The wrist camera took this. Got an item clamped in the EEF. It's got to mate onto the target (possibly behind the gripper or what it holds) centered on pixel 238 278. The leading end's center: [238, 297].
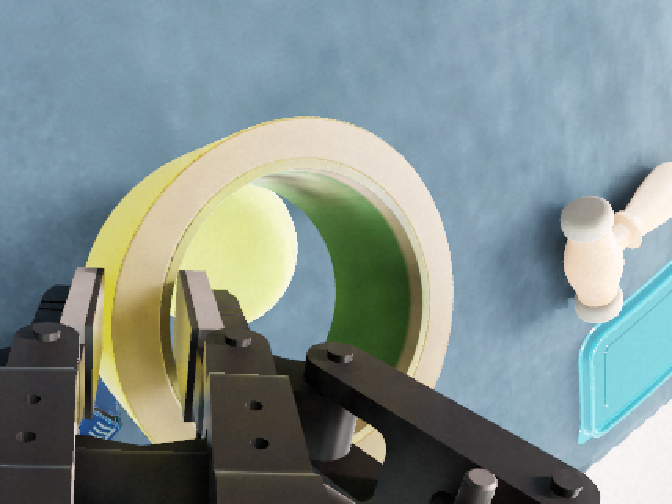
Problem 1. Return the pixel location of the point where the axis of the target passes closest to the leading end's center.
[253, 297]

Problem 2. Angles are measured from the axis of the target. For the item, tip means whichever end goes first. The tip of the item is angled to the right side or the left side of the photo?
It is angled to the left side.

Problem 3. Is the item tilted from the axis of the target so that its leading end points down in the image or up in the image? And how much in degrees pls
down, 18°

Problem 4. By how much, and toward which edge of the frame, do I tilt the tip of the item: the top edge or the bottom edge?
18° toward the top edge

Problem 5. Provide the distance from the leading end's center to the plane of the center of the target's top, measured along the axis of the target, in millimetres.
17 mm

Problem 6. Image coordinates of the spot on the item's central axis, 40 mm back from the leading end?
[294, 310]

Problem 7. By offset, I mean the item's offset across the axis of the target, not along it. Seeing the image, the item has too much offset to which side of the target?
The left

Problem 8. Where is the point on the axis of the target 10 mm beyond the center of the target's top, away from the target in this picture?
[247, 289]

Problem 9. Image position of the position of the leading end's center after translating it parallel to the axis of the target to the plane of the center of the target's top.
[224, 278]
